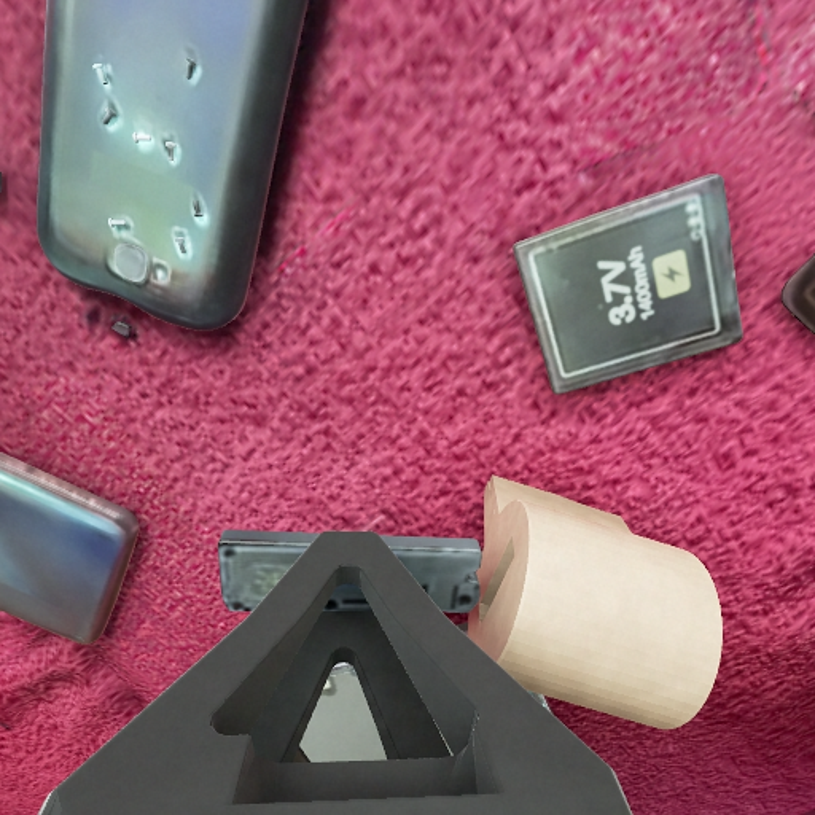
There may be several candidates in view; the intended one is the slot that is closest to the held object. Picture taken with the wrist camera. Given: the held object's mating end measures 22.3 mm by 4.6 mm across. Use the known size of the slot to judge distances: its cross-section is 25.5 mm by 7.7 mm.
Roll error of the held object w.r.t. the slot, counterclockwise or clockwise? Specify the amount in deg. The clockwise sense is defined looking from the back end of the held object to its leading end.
counterclockwise, 2°
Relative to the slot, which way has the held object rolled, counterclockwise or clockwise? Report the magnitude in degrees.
counterclockwise, 2°
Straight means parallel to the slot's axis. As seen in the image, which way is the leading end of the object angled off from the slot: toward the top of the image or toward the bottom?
top
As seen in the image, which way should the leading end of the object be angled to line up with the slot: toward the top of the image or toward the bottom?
bottom
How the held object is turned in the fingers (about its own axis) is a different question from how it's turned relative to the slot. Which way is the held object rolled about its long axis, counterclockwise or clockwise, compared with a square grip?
counterclockwise
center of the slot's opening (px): (495, 582)
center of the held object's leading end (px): (481, 577)
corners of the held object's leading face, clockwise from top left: (484, 542), (488, 554), (478, 610), (474, 597)
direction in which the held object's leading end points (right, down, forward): [0.99, 0.05, 0.10]
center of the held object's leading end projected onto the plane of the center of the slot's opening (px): (496, 581)
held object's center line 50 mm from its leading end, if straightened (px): (297, 522)
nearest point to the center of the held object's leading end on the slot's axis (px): (480, 577)
